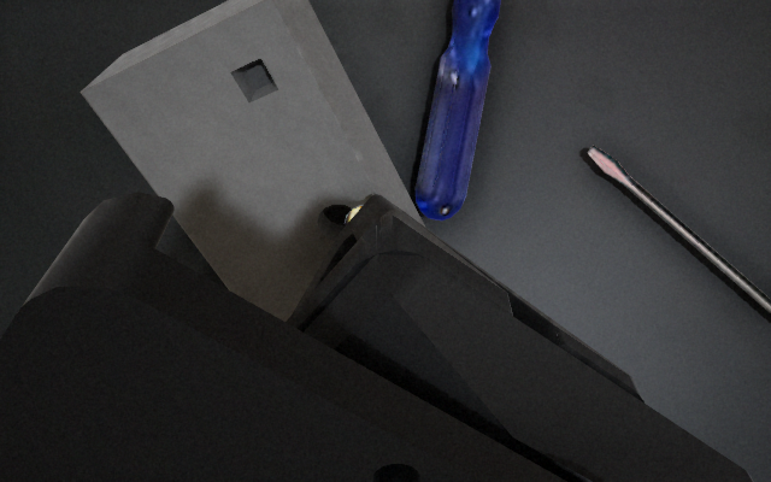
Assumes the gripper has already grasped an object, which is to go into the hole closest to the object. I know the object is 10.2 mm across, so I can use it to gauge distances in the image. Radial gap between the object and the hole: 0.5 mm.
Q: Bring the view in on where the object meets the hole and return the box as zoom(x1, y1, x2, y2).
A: zoom(280, 100, 430, 250)
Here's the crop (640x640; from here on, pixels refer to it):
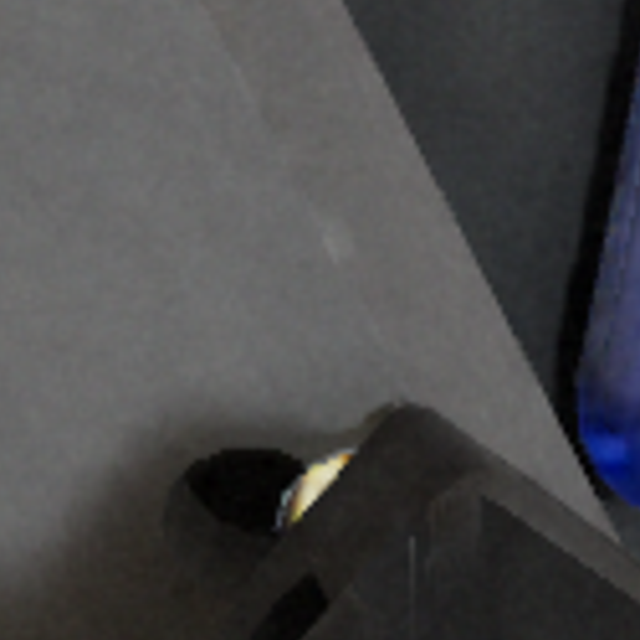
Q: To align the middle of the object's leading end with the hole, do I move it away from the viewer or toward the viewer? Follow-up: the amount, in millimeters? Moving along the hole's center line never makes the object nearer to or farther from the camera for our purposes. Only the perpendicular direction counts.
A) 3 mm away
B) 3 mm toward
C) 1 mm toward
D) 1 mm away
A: A
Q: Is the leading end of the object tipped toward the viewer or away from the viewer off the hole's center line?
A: away
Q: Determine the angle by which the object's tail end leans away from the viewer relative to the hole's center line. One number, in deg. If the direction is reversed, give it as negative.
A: -6
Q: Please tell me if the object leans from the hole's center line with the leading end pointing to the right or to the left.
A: left
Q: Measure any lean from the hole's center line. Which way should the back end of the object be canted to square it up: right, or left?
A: It should be canted left.
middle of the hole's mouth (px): (256, 529)
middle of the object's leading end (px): (362, 513)
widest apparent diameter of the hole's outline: 189 px
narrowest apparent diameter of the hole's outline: 156 px
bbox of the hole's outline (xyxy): [162, 447, 350, 607]
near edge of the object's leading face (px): (376, 434)
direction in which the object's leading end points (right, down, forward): [-0.10, -0.50, 0.86]
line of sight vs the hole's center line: 34°
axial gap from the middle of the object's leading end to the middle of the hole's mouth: 1 mm
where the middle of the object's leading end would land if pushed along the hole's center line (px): (363, 507)
